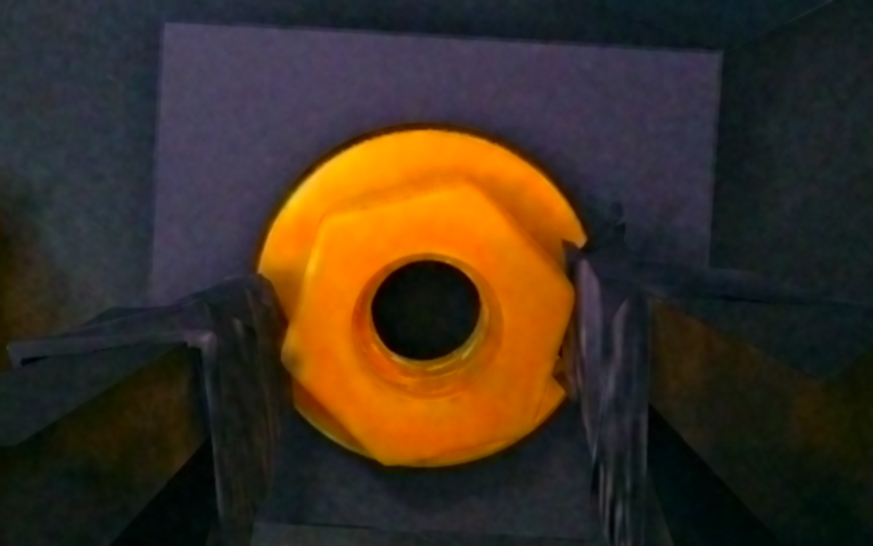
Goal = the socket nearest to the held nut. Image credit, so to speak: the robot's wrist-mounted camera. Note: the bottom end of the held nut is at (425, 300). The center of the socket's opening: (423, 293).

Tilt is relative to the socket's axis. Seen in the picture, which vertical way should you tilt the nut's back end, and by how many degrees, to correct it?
Up, 6.9°
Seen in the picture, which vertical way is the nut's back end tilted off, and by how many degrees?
Down, 6.9°
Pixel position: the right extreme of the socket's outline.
(594, 294)
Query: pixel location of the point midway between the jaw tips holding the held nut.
(421, 320)
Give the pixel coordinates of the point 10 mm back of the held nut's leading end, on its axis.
(427, 322)
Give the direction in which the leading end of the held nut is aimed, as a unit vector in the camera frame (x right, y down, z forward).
[0.01, -0.15, 0.99]
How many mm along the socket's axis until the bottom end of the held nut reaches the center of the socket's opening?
Unclear from nearly end-on: roughly 0 to 10 mm. A side view would settle it.
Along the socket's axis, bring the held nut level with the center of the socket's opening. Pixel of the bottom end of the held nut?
(424, 296)
